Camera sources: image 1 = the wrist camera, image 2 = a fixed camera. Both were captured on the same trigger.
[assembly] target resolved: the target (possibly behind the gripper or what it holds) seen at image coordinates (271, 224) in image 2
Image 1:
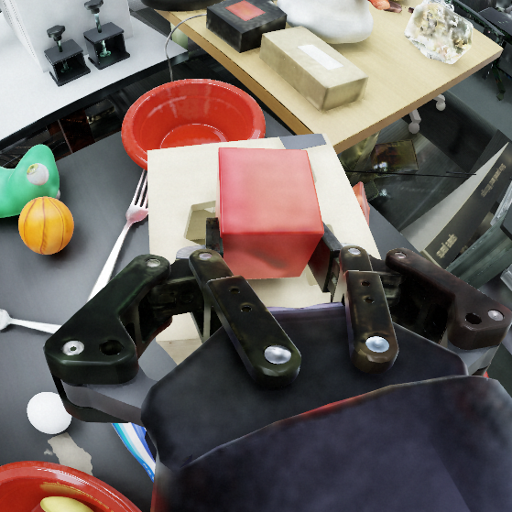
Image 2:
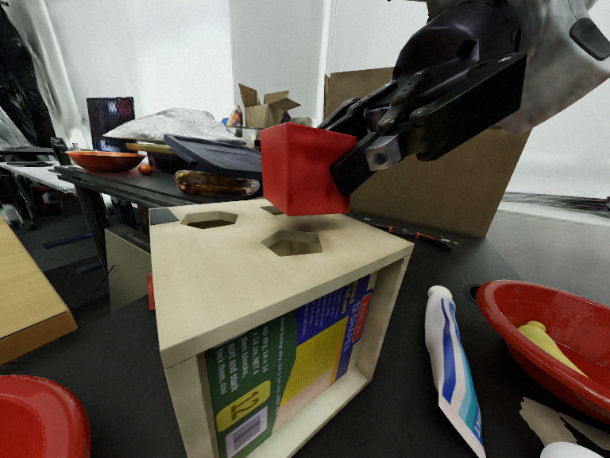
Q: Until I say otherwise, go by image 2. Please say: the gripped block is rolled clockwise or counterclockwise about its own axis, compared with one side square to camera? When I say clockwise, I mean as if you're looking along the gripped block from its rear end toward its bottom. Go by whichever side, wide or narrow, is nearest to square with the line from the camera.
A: Counterclockwise

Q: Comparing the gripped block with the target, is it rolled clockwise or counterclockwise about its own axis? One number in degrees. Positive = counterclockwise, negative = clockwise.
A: -7

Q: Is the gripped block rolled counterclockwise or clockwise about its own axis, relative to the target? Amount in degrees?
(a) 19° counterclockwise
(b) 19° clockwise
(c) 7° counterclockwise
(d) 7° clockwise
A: d

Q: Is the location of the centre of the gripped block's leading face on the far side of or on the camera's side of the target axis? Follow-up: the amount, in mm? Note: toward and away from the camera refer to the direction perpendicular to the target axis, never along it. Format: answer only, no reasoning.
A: Far side, 4 mm

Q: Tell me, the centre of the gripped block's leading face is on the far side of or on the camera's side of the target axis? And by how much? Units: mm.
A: Far side, 4 mm

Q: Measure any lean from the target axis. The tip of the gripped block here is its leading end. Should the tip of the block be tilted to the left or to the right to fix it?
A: The tip should be tilted to the right.

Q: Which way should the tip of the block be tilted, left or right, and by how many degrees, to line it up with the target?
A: Right, 3 degrees
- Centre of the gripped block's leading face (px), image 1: (256, 240)
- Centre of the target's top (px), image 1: (261, 218)
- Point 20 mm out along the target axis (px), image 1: (264, 201)
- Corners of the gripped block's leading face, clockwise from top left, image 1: (215, 205), (290, 203), (300, 277), (216, 281)
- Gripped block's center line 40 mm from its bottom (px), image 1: (264, 203)
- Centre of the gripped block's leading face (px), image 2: (304, 205)
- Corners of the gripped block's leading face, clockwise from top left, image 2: (262, 197), (315, 197), (349, 213), (287, 217)
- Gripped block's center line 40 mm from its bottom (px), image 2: (311, 145)
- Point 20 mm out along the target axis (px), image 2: (271, 197)
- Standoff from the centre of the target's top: 14 mm
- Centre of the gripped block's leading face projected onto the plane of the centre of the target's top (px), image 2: (302, 223)
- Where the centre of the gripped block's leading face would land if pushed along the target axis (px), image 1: (253, 251)
